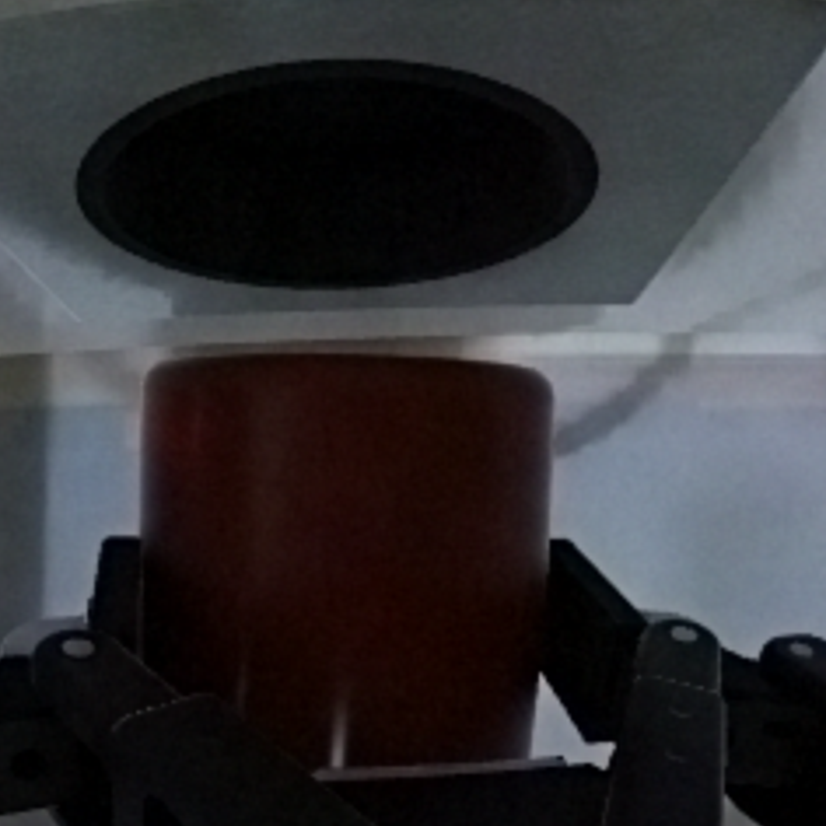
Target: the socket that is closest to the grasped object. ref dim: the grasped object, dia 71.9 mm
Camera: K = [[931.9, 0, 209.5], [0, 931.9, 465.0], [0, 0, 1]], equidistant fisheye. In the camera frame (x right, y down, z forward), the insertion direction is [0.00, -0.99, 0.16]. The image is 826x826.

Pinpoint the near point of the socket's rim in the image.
(330, 77)
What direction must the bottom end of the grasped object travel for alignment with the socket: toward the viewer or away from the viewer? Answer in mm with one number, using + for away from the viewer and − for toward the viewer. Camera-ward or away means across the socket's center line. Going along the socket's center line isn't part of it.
-23.3
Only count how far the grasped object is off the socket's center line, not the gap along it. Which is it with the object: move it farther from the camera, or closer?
Move it closer to the camera, 23.3 mm.
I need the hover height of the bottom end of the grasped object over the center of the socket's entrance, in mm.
20.1 mm
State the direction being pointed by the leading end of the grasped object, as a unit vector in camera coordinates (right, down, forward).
[0.02, -1.00, -0.06]
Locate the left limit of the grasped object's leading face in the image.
(154, 361)
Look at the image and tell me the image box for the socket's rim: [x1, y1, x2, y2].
[103, 78, 569, 281]
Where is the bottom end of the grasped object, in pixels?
(348, 364)
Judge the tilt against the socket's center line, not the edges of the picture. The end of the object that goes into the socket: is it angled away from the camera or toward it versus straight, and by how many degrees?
Toward the camera, 12°
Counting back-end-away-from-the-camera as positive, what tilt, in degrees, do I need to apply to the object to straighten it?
-12 degrees
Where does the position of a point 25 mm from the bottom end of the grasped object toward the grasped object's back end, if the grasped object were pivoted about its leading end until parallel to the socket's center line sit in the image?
(351, 507)
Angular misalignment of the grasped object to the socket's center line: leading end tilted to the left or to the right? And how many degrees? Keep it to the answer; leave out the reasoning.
Right, 3°
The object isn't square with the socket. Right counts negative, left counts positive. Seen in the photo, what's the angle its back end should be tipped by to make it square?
-3°
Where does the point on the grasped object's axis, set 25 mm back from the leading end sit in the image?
(344, 507)
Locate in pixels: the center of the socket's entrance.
(338, 202)
